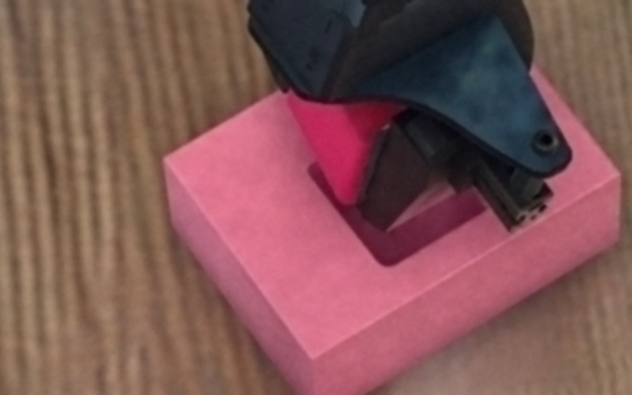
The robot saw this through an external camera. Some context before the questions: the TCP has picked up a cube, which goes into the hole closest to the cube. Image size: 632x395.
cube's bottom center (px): (371, 133)
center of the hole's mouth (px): (404, 183)
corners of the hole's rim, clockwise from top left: (304, 168), (426, 95), (506, 198), (382, 272)
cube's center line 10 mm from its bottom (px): (379, 112)
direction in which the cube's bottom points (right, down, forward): [-0.14, 0.41, 0.90]
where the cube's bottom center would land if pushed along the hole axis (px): (372, 142)
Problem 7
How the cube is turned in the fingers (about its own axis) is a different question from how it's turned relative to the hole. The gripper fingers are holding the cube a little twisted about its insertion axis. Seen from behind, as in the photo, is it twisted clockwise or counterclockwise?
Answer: Clockwise
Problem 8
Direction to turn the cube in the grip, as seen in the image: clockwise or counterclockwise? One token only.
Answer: counterclockwise
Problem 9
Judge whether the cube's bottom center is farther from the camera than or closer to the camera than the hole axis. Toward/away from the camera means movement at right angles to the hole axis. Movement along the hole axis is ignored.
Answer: farther
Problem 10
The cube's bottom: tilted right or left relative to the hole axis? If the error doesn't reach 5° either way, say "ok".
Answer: left
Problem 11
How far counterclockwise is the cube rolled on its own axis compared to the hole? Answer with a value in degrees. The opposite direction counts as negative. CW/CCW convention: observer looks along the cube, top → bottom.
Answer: -7
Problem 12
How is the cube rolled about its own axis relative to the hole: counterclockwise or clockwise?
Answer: clockwise
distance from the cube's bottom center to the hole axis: 13 mm
